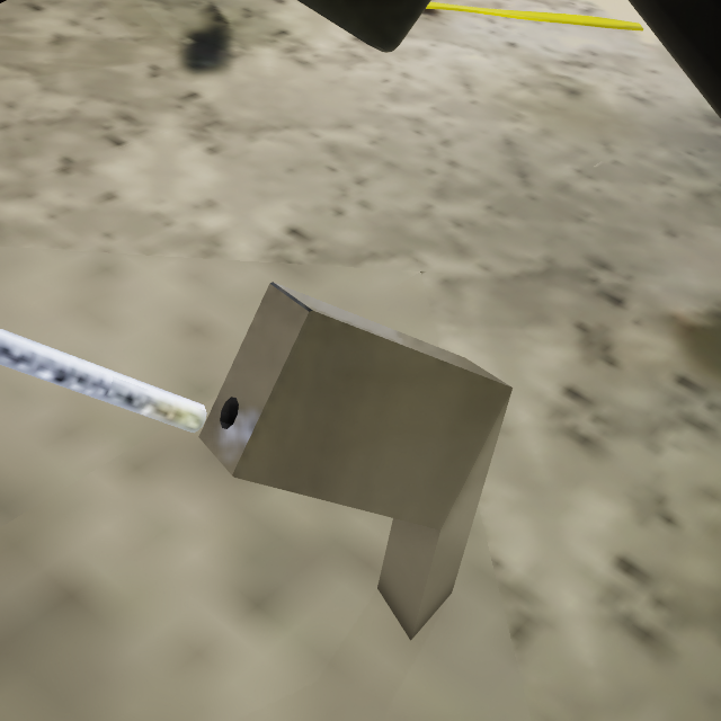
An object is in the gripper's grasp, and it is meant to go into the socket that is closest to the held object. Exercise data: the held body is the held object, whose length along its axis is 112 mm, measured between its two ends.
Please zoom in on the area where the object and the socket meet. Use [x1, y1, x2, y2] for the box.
[40, 290, 270, 520]
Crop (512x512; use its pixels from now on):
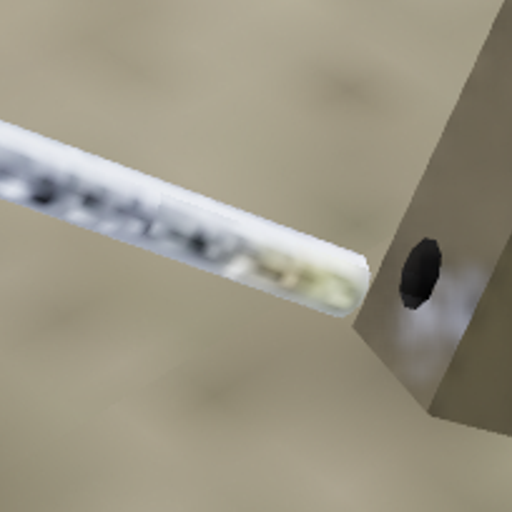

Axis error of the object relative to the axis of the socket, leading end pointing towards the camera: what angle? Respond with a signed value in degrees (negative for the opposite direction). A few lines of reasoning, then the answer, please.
If it were straight, the object would be seen about 62° from end-on
It's seen about 60° from end-on
Its rear end leans 62 - 60 = 2° closer to the camera, so its leading end points farther from the camera
=> -2

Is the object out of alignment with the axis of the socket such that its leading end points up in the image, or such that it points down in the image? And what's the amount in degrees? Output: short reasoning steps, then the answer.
Leading end at (353, 287)
30 mm back along its center line: (66, 183)
If it were straight, that would be at (55, 202)
The difference has a component of 21.1 px up in the image
At about 11.66 px/mm, that's 21.1 / 11.66 = 1.8 mm
Its rear end leans asin(1.8 / 30) = 3° that way, so its leading end points down in the image
=> Down, 3°

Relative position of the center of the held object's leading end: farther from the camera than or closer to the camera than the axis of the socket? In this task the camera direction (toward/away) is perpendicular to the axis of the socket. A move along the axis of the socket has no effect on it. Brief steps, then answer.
Leading end at (353, 287), socket at (420, 273)
Gap along the axis ≈ 4.8 mm
Pushed straight in, it lands at (396, 300)
Its miss has a component of 15.0 px farther from the camera
Scale that way ≈ 5.3 px/mm
Offset = 15.0 / 5.3 = 2.8 mm
=> Farther

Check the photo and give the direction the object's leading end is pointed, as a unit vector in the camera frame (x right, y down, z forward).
[0.73, 0.33, 0.60]
